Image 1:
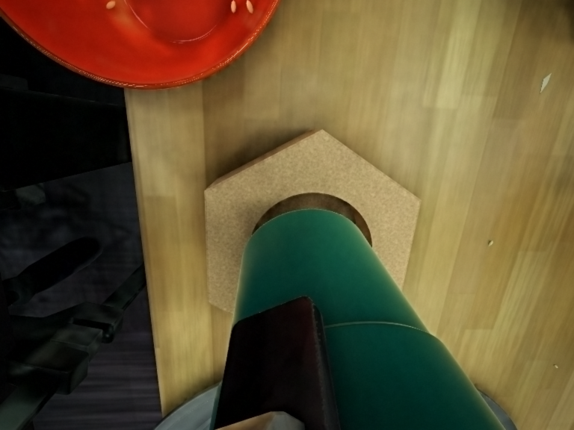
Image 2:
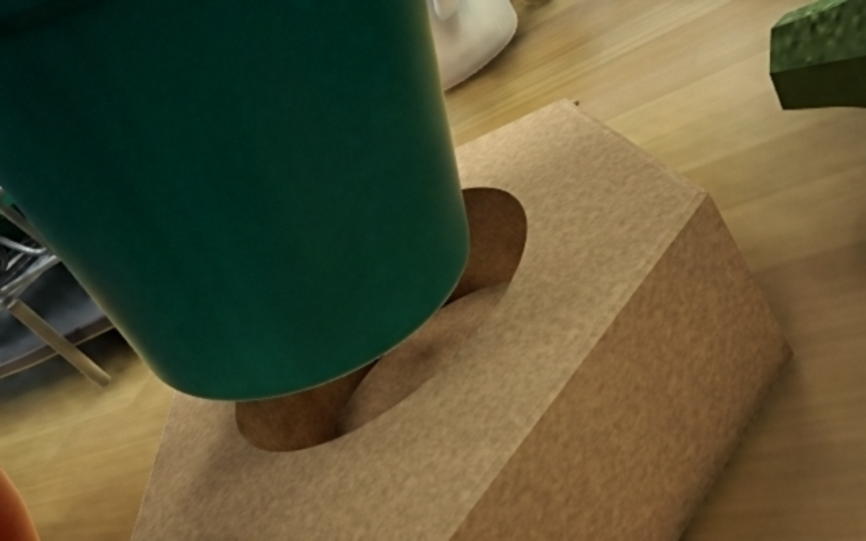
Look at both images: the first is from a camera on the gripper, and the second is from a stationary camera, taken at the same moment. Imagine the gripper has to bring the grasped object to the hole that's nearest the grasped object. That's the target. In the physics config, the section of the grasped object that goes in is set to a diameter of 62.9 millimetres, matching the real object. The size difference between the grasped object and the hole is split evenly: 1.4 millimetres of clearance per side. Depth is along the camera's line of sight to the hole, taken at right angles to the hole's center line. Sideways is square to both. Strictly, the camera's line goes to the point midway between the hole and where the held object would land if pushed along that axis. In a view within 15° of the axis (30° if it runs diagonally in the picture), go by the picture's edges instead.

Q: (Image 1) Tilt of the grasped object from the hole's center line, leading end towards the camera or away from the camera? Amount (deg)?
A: Towards, 18.5°
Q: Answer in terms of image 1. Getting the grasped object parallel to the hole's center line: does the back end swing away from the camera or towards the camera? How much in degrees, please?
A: Towards, 18.5°
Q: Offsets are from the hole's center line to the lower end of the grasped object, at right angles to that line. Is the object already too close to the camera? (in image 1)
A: Yes
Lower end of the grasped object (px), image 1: [303, 256]
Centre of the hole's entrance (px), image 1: [310, 253]
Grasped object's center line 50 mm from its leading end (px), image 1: [328, 361]
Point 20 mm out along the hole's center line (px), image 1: [317, 272]
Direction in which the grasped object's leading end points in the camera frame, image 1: [-0.11, -0.58, 0.81]
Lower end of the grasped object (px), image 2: [312, 289]
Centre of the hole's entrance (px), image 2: [373, 304]
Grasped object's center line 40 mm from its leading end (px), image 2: [215, 75]
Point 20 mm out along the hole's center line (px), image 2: [304, 225]
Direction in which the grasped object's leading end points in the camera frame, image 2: [0.27, 0.80, 0.53]
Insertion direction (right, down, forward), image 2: [0.56, 0.71, 0.43]
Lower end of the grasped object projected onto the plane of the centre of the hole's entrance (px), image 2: [349, 329]
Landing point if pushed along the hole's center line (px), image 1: [301, 247]
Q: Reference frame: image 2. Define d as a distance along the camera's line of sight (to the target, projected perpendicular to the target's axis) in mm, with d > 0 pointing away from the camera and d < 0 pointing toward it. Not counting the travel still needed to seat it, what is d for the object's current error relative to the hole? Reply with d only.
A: -1
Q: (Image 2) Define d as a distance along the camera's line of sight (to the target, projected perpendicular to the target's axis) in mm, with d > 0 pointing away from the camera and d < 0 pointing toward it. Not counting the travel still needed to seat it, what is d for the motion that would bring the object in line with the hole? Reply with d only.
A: 1
